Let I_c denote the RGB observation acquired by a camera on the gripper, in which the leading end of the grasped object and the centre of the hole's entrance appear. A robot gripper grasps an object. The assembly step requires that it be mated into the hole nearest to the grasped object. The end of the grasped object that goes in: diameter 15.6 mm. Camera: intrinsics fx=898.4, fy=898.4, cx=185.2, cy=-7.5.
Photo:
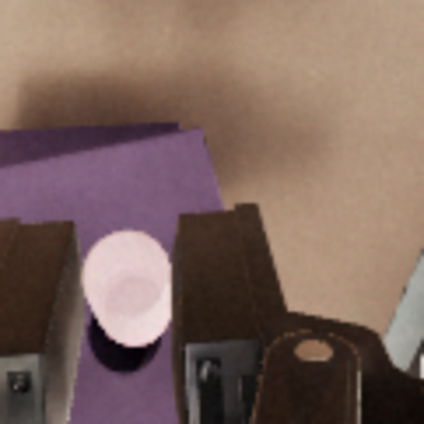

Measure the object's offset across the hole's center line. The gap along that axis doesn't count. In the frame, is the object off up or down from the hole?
up
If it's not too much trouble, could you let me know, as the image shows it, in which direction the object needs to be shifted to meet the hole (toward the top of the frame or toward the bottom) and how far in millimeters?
Toward the bottom of the frame, 3 mm
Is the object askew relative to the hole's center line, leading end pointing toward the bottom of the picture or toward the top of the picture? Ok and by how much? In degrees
2° down
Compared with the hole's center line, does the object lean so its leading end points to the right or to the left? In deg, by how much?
12° right
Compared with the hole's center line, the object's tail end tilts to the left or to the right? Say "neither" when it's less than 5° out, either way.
Left
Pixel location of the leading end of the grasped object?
[134, 306]
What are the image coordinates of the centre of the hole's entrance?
[125, 333]
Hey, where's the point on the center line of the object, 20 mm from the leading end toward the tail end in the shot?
[129, 287]
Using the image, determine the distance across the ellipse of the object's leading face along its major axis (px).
78
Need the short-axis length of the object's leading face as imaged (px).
74
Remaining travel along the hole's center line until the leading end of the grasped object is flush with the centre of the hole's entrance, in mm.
Hard to tell from nearly end-on: probably 8 to 31 mm. A side view would settle it.
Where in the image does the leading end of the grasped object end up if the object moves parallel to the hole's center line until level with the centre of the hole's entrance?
[121, 318]
